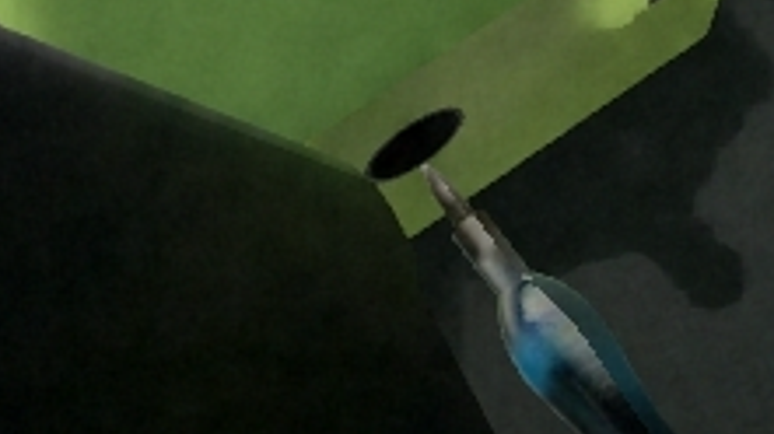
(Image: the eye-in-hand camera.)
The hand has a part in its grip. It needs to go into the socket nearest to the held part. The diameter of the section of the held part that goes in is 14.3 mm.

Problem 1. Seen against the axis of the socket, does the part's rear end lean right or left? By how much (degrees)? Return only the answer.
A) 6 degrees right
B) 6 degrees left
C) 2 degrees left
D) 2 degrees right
D
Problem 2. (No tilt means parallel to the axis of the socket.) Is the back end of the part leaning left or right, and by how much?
Right, 2°
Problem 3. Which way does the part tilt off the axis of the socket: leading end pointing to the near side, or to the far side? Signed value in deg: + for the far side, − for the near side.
-5
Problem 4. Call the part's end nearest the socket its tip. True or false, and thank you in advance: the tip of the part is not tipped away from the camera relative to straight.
True
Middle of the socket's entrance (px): (415, 146)
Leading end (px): (423, 165)
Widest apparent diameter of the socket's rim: 106 px
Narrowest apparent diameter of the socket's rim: 37 px
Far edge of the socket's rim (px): (425, 160)
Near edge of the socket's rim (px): (404, 130)
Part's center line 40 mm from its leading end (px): (586, 380)
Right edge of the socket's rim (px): (458, 115)
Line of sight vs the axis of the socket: 70 degrees
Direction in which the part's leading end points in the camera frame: [-0.59, -0.74, 0.31]
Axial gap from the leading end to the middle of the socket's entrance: 4.1 mm
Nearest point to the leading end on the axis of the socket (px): (429, 166)
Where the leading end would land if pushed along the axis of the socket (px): (409, 144)
